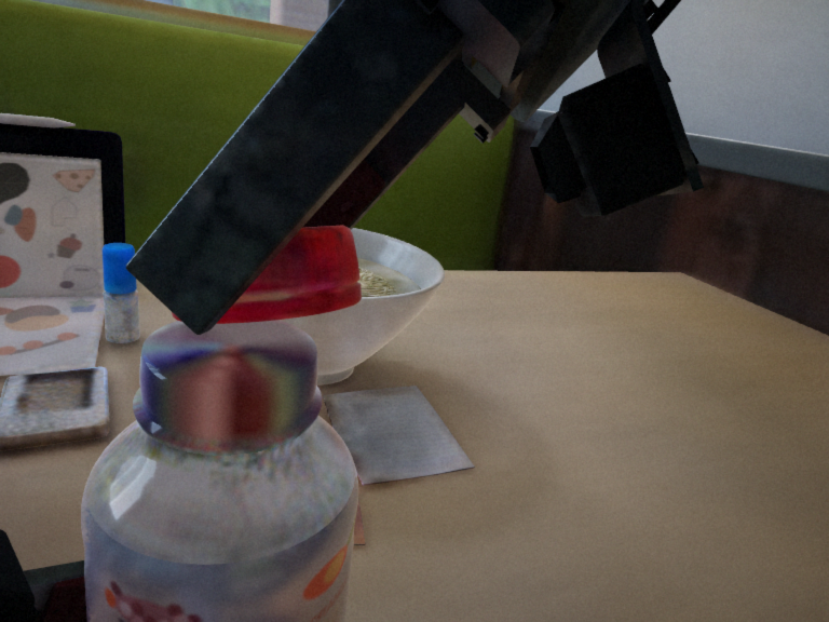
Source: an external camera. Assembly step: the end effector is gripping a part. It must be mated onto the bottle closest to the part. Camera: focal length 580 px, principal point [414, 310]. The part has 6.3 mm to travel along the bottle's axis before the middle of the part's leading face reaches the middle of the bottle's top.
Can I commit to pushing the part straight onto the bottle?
Not yet. Tilt the part's back end 8° right and 15° closer to the camera, pivoting on its lower end. Shift the part 8 mm left and 7 mm closer to the camera. Then slide it straight on.
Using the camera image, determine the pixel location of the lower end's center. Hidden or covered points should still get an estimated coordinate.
[270, 307]
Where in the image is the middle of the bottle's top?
[233, 345]
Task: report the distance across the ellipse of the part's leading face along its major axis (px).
190 px
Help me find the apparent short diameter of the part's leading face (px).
24 px
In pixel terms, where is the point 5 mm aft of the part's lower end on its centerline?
[268, 284]
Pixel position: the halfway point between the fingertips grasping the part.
[227, 281]
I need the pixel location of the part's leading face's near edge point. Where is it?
[269, 321]
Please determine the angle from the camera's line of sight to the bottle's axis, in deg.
64°
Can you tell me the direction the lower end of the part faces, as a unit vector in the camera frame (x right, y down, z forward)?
[0.06, 0.99, 0.16]
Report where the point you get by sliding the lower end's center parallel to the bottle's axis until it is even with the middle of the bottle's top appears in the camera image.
[269, 332]
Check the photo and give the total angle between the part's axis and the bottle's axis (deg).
17°
